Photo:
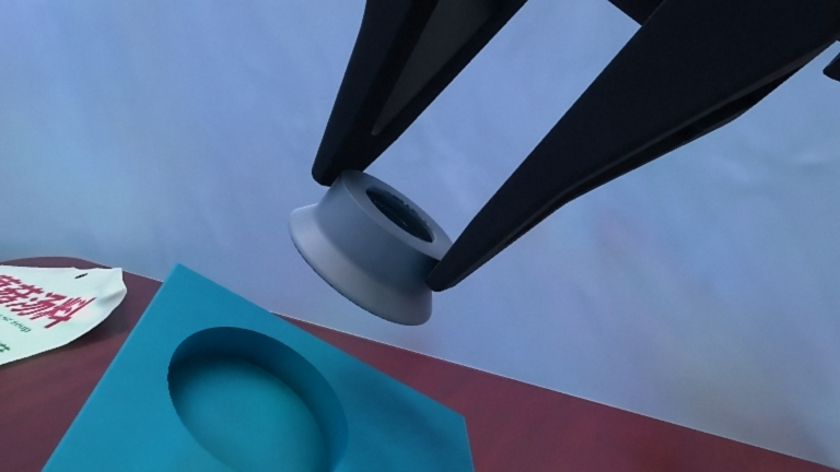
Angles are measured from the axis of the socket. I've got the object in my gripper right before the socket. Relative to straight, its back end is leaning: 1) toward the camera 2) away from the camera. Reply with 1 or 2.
2

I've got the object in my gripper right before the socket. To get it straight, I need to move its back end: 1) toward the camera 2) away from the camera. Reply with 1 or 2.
1

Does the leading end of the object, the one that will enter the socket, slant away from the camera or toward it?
toward

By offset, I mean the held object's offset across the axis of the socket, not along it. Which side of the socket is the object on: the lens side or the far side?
the far side

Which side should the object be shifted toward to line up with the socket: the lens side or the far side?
the lens side

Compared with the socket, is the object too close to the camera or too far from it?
Too far
